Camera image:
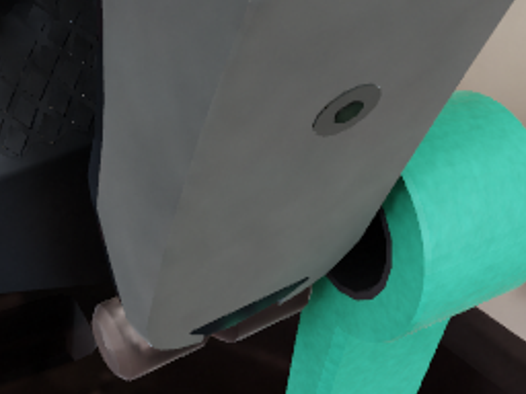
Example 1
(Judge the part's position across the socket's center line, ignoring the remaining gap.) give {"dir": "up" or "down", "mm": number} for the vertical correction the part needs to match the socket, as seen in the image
{"dir": "up", "mm": 1.2}

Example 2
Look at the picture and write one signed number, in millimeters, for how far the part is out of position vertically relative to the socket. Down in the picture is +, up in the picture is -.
+1.2 mm

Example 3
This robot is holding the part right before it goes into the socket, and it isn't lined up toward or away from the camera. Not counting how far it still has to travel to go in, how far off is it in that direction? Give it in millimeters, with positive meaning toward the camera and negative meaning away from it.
-9.4 mm

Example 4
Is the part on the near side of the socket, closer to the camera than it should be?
No

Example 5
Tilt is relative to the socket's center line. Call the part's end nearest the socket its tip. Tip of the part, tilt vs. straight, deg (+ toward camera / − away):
3°

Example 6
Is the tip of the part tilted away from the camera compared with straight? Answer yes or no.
no

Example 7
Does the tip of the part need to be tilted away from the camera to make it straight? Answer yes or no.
yes

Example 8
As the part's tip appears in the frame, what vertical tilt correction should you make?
Tip tilted down

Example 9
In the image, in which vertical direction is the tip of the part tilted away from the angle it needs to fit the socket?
Up
